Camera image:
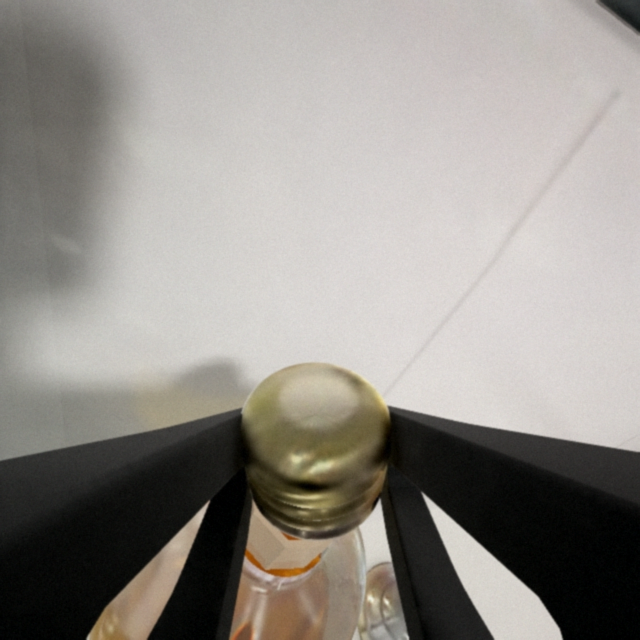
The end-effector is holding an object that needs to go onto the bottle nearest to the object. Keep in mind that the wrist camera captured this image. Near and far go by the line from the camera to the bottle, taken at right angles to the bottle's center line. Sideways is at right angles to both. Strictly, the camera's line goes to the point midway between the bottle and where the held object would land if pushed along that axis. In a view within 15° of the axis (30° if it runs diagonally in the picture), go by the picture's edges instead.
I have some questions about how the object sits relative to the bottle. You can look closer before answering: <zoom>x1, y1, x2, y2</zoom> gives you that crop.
<zoom>200, 400, 420, 620</zoom>
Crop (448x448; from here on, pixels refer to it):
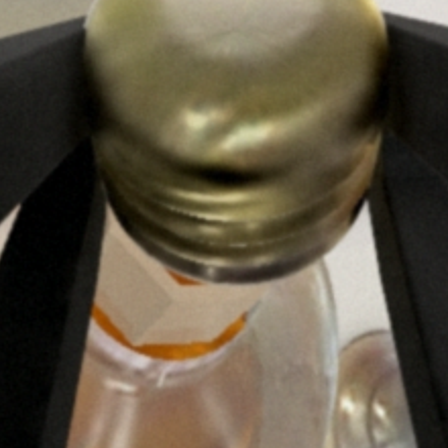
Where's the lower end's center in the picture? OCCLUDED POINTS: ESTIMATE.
(236, 136)
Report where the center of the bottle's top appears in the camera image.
(208, 188)
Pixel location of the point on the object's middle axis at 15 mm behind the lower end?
(240, 54)
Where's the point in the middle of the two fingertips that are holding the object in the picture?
(236, 66)
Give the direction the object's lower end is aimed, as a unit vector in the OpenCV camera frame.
[-0.03, 0.76, 0.65]
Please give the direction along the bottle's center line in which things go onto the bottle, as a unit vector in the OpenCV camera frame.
[-0.37, 0.70, 0.61]
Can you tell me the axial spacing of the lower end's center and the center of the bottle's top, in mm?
8 mm
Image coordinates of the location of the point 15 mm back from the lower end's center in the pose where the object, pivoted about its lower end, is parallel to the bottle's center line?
(295, 61)
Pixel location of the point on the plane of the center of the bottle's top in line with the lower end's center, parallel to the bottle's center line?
(211, 167)
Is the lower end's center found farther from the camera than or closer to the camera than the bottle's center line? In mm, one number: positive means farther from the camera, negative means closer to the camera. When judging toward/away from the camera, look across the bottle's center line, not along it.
2
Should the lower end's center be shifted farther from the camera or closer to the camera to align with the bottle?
closer
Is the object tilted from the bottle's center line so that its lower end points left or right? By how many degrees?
right, 16.3°
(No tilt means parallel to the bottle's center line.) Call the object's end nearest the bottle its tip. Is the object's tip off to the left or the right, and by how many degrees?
The right, 16.3°
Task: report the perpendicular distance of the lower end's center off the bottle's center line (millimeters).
2 mm
